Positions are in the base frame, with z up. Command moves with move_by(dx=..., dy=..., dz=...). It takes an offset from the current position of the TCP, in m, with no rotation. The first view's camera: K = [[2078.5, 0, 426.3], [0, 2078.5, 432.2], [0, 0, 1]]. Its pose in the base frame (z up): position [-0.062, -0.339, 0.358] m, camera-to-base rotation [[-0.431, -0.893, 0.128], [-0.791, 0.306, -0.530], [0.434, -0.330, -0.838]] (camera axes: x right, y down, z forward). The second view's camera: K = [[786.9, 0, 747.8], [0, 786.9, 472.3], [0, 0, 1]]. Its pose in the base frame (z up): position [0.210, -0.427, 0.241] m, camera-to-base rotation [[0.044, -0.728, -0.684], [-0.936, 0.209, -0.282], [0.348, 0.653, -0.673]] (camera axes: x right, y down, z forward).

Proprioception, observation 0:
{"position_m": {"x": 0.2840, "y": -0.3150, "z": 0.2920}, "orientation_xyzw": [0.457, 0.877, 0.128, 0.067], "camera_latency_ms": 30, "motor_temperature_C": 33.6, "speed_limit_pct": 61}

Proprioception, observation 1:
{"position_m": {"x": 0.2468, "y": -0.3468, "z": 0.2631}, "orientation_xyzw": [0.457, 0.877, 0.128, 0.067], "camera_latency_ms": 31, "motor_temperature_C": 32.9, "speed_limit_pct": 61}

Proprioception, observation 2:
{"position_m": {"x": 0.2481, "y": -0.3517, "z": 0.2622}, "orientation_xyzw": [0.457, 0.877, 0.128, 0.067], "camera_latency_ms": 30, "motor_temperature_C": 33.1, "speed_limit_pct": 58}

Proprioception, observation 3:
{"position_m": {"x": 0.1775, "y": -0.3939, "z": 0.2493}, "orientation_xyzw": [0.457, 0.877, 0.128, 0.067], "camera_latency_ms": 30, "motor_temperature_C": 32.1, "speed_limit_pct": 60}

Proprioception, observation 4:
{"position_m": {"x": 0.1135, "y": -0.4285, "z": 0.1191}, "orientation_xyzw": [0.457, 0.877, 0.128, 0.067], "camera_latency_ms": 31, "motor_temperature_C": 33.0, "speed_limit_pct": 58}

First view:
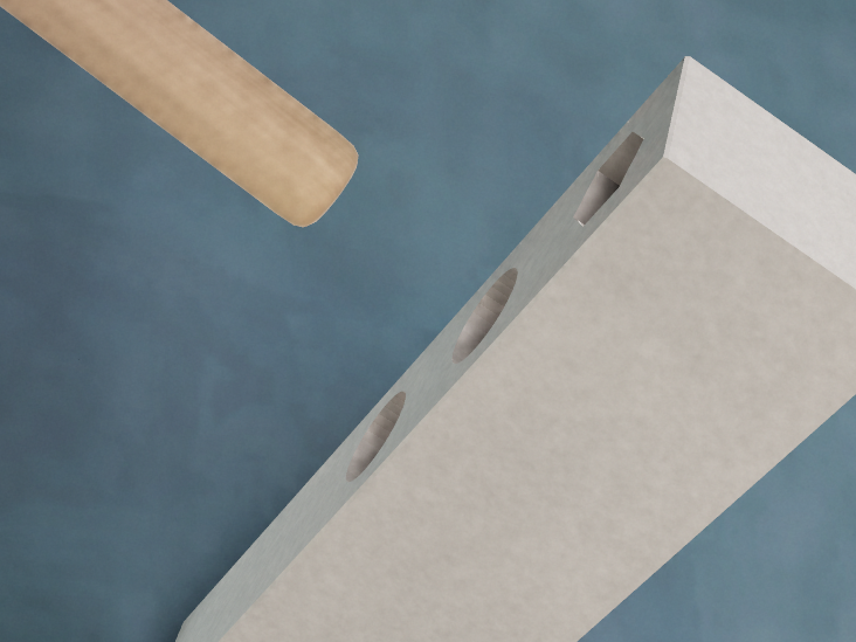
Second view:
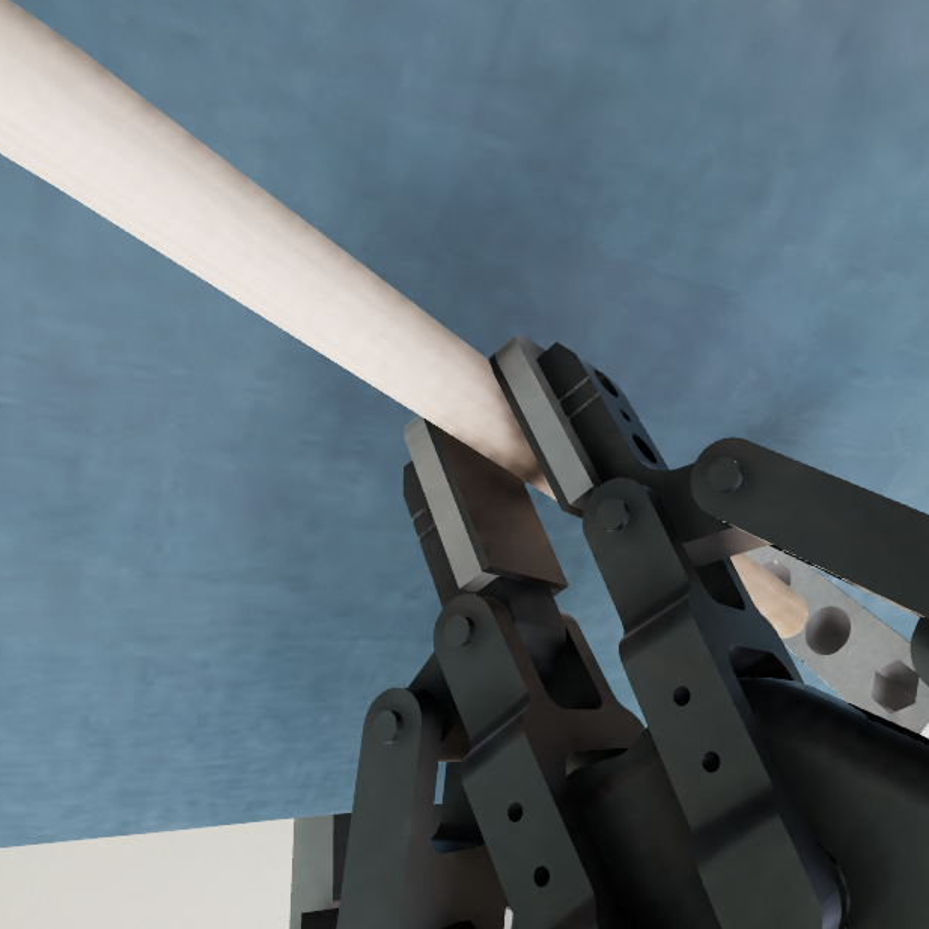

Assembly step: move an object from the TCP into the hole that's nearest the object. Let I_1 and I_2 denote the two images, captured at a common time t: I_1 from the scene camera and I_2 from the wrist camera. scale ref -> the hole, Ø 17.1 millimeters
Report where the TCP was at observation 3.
{"x": 0.1775, "y": -0.3939, "z": 0.2493}
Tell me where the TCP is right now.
{"x": 0.1135, "y": -0.4285, "z": 0.1191}
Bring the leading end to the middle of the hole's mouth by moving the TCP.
move_by(dx=-0.0232, dy=-0.0186, dz=-0.0060)
